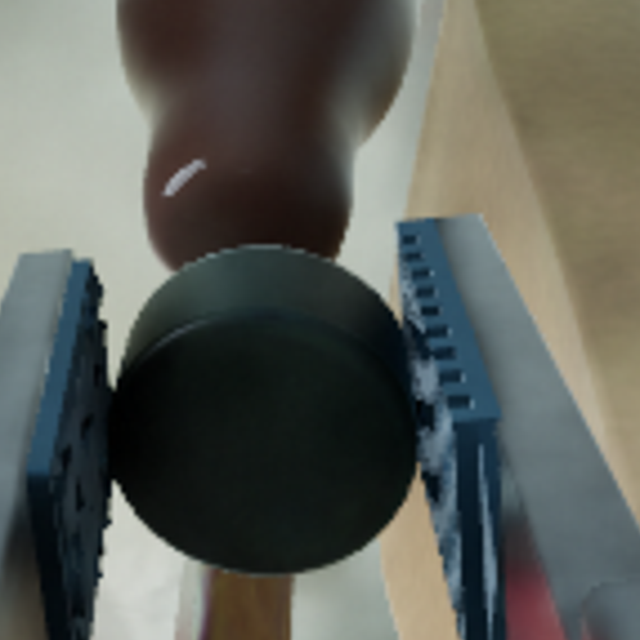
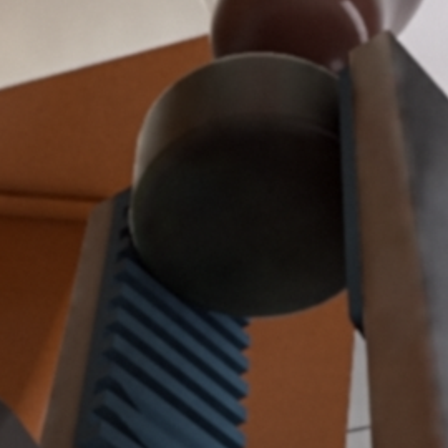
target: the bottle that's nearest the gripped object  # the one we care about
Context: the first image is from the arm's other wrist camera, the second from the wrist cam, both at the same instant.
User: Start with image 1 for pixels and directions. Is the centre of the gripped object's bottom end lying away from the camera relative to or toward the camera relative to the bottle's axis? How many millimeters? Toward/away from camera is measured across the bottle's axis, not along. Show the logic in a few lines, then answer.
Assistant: Image 1: leading end at (268, 372), bottle at (243, 241)
Image 2: leading end at (258, 153), bottle at (292, 56)
Let g be the gap along the axis, d the offset away from image 1's camera, and s the offset to the right in image 1
s ≈ 4.1 mm
In image 1 it looks 13.9 mm out along the axis: 0.62 g + 0.78 d - 0.01 s = 13.9
In image 2 it looks 13.4 mm out along the axis: 0.38 g - 0.72 d + 0.58 s = 13.4
Solving: g = 25.1 mm, d = -2.1 mm
Answer: Toward, 2.1 mm

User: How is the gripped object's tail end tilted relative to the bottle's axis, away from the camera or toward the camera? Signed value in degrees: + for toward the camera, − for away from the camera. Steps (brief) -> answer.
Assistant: Leading end at (268, 372)
10 mm back along its center line: (263, 423)
If it were straight, that would be at (263, 439)
The difference has a component of 13.8 px toward the camera
At about 6.98 px/mm, that's 13.8 / 6.98 = 2.0 mm
Its tail end leans asin(2.0 / 10) = 12° that way, so its leading end points away from the camera
Answer: 12

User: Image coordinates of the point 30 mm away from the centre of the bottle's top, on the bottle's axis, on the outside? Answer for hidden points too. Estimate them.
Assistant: (227, 415)

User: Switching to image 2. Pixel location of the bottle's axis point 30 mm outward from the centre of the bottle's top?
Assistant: (275, 145)

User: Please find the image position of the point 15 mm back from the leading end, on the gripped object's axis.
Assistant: (260, 226)

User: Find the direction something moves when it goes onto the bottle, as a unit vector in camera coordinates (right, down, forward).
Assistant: [0.04, -0.37, 0.93]

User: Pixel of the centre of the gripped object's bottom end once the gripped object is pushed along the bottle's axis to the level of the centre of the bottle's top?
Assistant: (275, 78)

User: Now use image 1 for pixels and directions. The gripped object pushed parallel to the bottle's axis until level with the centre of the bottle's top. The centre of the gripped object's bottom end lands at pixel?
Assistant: (277, 231)

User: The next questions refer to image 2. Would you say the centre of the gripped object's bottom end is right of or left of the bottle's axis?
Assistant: Left

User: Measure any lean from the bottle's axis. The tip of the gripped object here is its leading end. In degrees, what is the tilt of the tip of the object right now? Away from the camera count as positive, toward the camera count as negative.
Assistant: -8°

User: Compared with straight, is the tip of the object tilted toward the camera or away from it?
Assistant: The tip is tilted 8° toward the camera.
